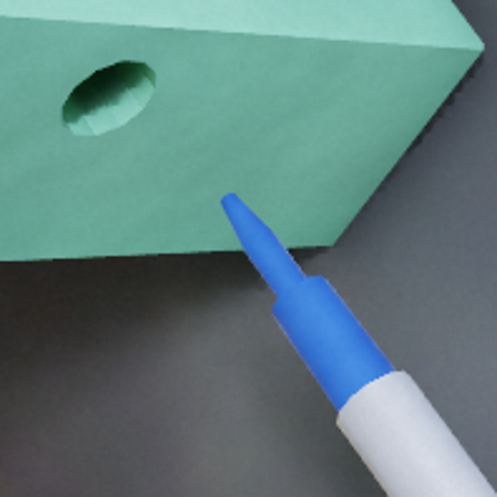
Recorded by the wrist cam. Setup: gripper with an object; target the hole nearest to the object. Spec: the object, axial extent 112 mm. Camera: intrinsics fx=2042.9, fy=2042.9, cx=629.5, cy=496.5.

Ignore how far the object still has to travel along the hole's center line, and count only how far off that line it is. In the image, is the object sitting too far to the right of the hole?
Yes
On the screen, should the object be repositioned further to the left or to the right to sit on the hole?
It should be repositioned further to the left.
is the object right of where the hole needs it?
yes
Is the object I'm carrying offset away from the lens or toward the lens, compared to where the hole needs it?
It's offset away from the lens.
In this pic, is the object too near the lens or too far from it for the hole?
Too far
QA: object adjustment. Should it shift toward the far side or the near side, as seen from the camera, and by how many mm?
Near side, 1.8 mm
